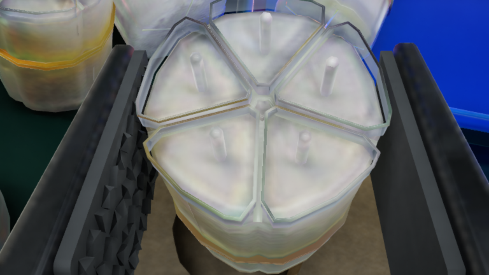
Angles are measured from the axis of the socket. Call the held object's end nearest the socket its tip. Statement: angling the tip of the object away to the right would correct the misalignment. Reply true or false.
false

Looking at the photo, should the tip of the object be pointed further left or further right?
It should be pointed further left.

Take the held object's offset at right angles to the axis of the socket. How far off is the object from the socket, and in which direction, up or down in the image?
3 mm up

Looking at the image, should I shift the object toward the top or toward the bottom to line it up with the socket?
Shift it toward the bottom of the image.
